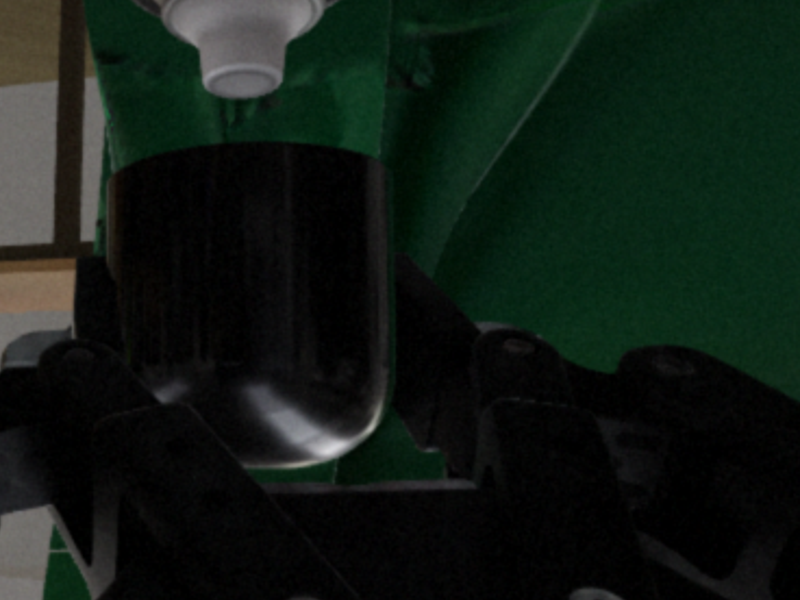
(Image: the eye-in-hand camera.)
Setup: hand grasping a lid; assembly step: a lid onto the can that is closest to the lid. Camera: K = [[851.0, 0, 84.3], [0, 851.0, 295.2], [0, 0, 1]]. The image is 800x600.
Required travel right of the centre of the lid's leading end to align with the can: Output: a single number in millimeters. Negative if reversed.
0
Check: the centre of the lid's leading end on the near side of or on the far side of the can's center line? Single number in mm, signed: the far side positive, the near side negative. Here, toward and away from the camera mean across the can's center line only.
-2
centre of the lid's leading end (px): [245, 186]
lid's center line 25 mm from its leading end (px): [246, 315]
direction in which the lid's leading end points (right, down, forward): [0.02, -0.99, 0.15]
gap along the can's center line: 21 mm
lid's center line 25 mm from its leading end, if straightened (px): [245, 315]
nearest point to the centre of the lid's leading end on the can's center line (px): [242, 188]
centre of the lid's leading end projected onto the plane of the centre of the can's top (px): [244, 81]
